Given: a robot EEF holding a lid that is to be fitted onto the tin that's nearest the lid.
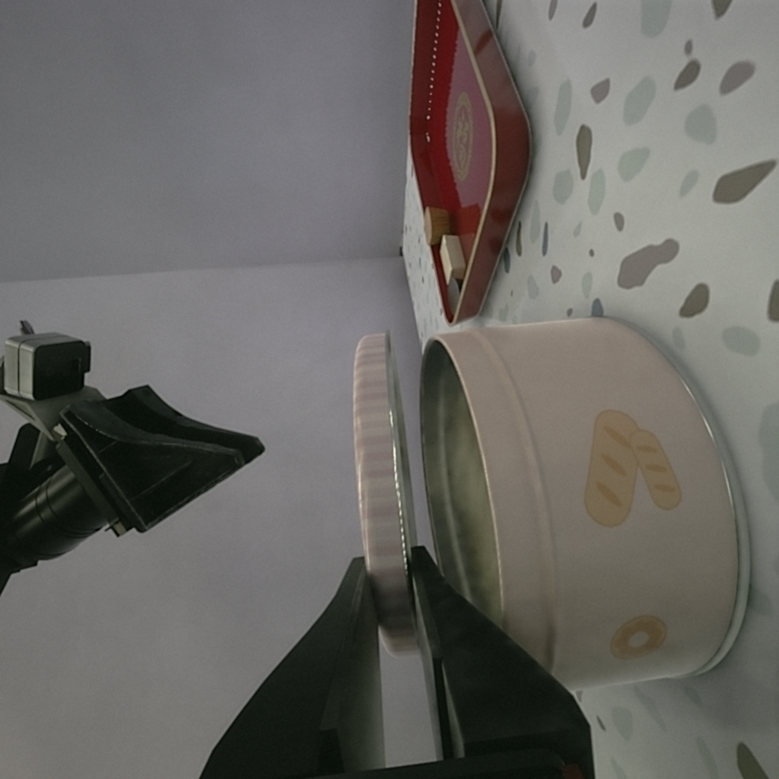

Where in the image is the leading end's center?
[408, 481]
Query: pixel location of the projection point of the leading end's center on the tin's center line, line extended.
[416, 504]
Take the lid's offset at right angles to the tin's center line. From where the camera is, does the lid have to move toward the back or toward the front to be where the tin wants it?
front
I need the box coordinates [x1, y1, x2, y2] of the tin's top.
[419, 334, 503, 701]
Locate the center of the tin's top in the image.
[447, 500]
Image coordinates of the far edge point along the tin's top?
[426, 499]
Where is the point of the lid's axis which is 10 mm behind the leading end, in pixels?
[386, 484]
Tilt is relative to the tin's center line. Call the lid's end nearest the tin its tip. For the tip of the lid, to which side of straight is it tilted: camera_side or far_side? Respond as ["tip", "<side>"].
["tip", "camera_side"]
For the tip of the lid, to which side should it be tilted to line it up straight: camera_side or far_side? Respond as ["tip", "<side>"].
["tip", "far_side"]
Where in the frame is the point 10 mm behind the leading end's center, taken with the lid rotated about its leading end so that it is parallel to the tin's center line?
[386, 484]
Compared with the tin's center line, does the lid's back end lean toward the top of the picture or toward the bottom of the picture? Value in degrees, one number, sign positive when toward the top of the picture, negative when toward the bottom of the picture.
1
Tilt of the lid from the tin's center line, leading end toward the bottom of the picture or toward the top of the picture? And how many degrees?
1 degree down
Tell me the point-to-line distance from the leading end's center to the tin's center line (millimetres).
22.9
